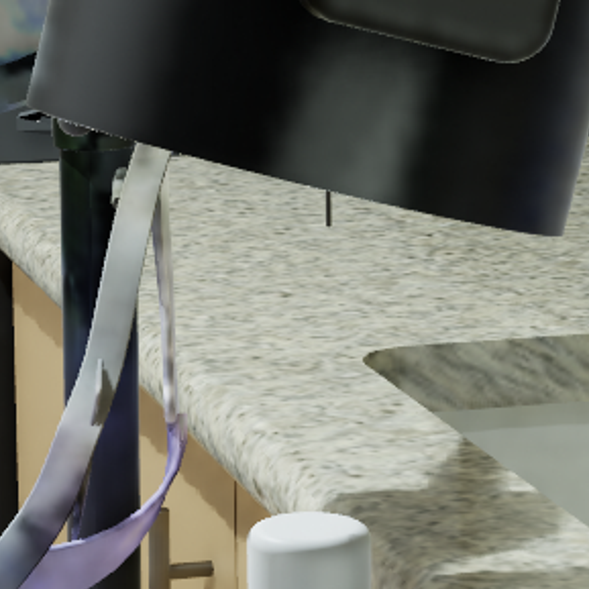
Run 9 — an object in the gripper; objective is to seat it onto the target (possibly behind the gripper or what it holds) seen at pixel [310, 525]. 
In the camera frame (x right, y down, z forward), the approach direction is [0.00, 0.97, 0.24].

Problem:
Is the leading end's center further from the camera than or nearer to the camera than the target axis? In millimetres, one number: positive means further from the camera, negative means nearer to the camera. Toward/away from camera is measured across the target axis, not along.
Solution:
-0.8

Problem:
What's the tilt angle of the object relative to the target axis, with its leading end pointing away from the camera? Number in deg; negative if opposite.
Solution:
-7

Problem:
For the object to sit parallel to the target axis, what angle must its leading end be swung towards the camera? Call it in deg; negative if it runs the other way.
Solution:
-7

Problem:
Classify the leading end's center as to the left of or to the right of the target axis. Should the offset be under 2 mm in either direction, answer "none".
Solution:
none
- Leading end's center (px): (294, 171)
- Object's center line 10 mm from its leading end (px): (320, 66)
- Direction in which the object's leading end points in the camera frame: [-0.24, 0.96, 0.12]
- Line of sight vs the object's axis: 87 degrees
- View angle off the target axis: 74 degrees
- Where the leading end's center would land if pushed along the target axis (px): (295, 528)
